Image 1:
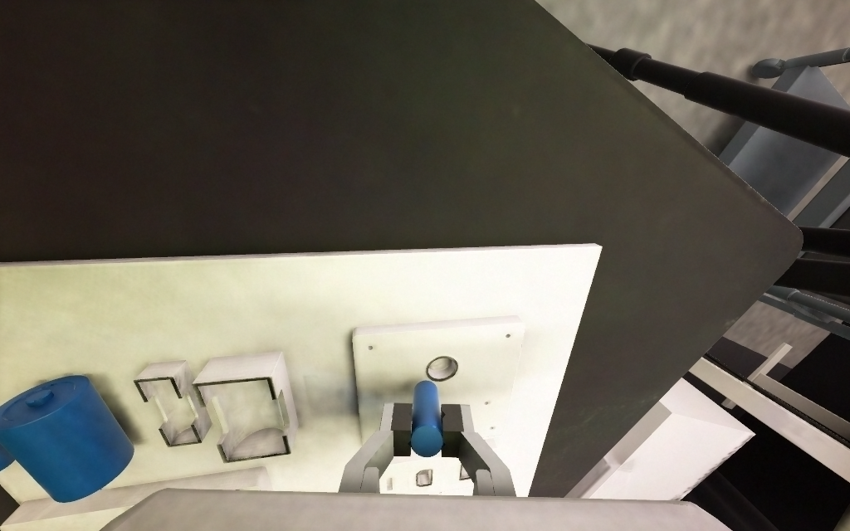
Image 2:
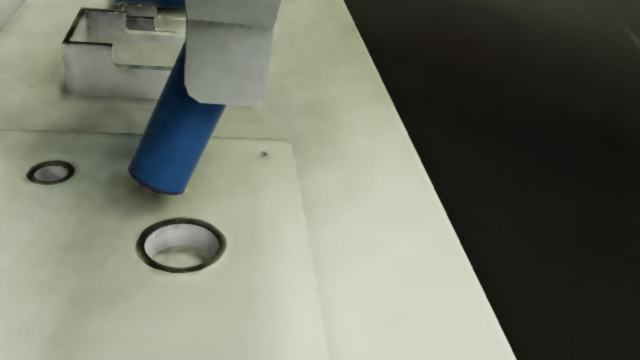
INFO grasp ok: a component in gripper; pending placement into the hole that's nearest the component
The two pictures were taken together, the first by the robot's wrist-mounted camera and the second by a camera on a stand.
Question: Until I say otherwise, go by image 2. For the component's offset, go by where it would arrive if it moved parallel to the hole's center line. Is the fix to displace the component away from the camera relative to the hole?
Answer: No
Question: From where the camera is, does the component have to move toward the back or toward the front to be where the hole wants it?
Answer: front
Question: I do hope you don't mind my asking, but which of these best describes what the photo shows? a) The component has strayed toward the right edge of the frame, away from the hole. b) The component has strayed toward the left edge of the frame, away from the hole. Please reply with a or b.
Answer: b
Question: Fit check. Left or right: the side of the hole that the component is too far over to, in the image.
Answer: Left
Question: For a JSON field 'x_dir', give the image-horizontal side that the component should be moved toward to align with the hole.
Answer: right
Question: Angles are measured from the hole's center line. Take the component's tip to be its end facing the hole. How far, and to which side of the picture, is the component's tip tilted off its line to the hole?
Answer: 24° to the left
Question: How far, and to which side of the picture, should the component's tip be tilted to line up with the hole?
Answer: 24° to the right
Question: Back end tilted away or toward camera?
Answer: away
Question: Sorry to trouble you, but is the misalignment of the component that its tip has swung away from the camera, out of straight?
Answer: No
